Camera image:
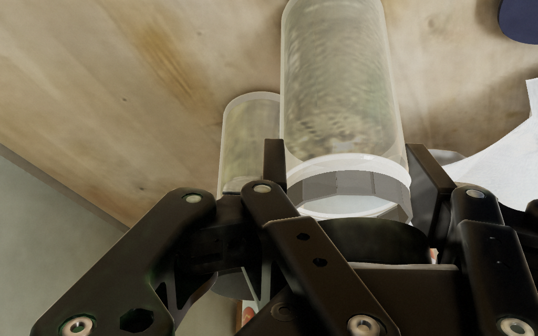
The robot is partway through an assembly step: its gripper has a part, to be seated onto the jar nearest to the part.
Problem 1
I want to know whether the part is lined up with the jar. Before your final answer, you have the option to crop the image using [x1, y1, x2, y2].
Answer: [240, 106, 470, 336]
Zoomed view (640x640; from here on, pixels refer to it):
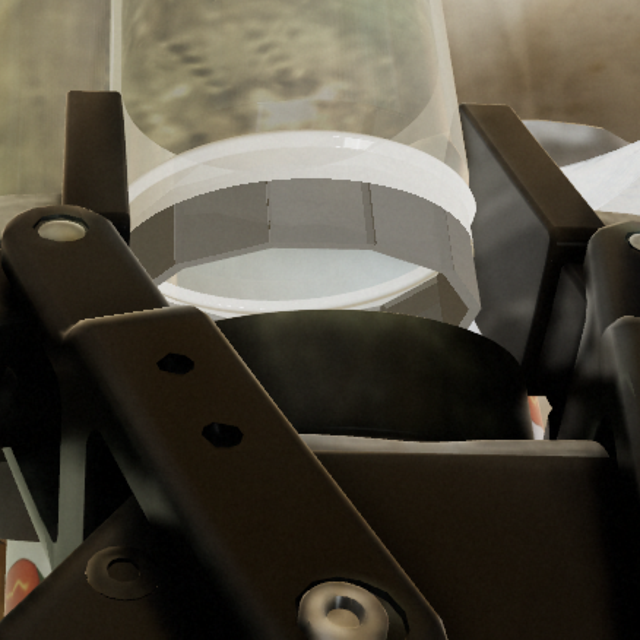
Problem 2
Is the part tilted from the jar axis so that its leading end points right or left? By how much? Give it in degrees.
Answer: right, 1 degree
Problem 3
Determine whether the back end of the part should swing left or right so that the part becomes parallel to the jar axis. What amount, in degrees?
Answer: right, 1 degree
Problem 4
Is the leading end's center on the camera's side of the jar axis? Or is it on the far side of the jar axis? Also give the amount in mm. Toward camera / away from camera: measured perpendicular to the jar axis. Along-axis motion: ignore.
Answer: camera's side, 2 mm
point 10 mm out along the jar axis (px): [300, 402]
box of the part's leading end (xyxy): [90, 307, 524, 464]
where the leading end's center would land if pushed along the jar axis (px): [295, 320]
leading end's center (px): [302, 397]
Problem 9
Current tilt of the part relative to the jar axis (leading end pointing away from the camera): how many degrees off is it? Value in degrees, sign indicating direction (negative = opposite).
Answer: 0
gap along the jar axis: 10 mm
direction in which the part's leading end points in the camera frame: [0.02, -0.86, 0.51]
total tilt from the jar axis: 1 degree
